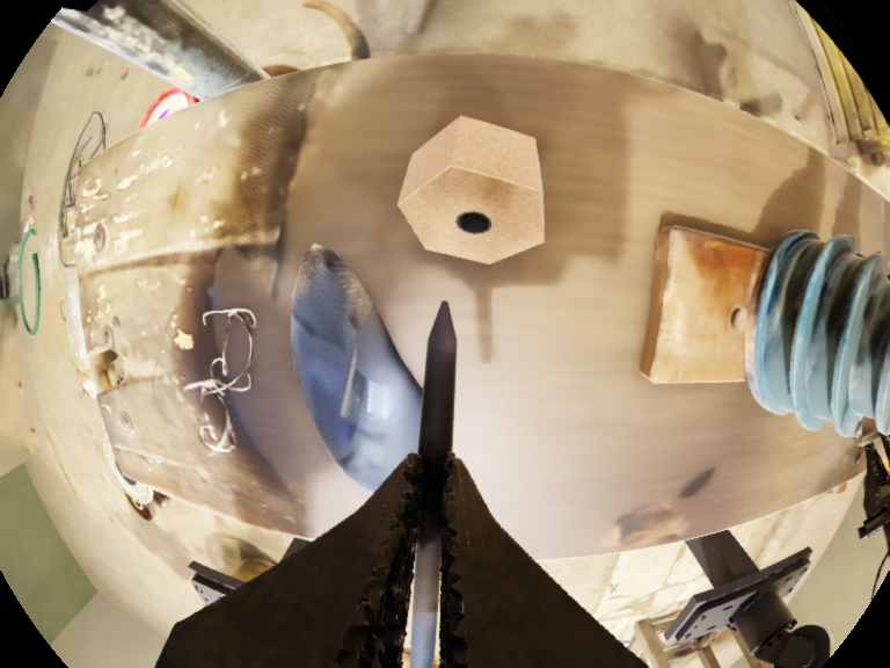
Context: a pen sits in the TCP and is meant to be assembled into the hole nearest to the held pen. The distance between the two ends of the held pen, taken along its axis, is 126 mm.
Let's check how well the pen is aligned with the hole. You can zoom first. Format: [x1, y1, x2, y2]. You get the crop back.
[290, 170, 560, 440]
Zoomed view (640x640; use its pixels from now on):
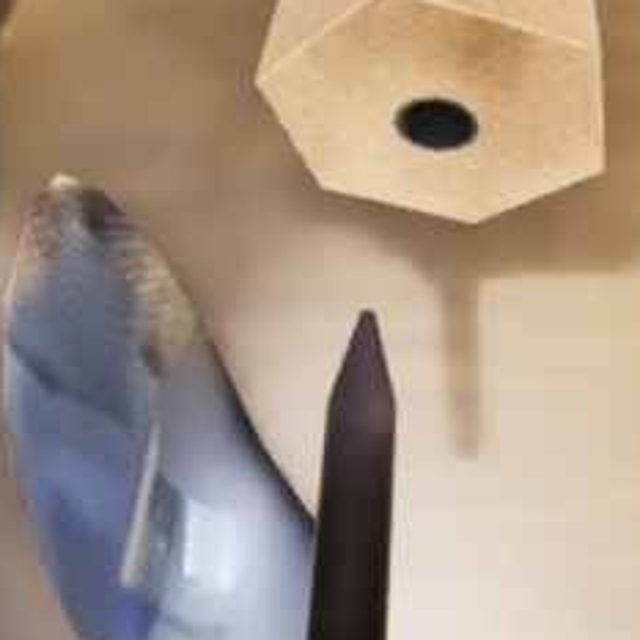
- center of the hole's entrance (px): (436, 125)
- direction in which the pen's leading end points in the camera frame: [0.06, -0.95, 0.30]
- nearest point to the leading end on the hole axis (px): (413, 317)
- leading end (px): (367, 312)

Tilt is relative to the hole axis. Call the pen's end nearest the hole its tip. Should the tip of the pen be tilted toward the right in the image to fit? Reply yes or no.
yes
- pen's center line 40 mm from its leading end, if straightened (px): (322, 620)

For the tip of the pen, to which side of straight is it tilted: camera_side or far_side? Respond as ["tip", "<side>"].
["tip", "camera_side"]
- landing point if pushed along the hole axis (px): (396, 121)
